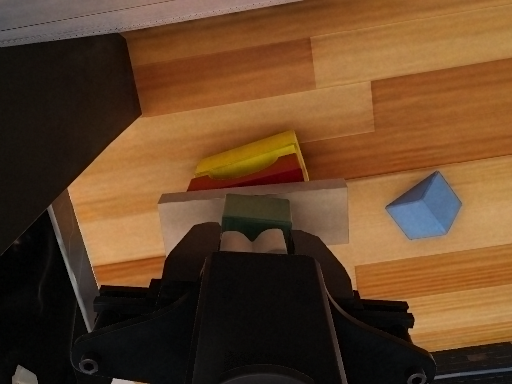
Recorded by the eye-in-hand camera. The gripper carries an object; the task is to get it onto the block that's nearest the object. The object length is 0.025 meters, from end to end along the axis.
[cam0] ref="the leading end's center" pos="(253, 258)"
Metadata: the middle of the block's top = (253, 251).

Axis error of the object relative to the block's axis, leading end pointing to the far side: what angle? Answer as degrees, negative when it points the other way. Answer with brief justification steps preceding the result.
If it were straight, the object would be seen about 28° from end-on
It's seen about 20° from end-on
Its rear end leans 28 - 20 = 8° to the near side, so its leading end points to the far side
=> 8
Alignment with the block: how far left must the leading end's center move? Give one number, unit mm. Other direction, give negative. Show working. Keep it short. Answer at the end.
Leading end at (253, 258), block at (253, 251)
Gap along the axis ≈ 6.8 mm
Pushed straight on, it lands at (253, 250)
Its miss has a component of 0.3 px left
Scale that way ≈ 2.4 px/mm
Offset = 0.3 / 2.4 = 0.1 mm
=> -0.1
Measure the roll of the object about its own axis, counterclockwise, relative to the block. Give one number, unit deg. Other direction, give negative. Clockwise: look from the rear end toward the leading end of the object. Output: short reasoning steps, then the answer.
Across its leading end, its midline runs from (222, 259) to (283, 257)
Matched to the block, that would run from (222, 255) to (283, 261)
So it's rolled about 8° counterclockwise
=> 8
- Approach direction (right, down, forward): [0.00, -0.34, 0.94]
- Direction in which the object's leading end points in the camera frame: [-0.02, -0.21, 0.98]
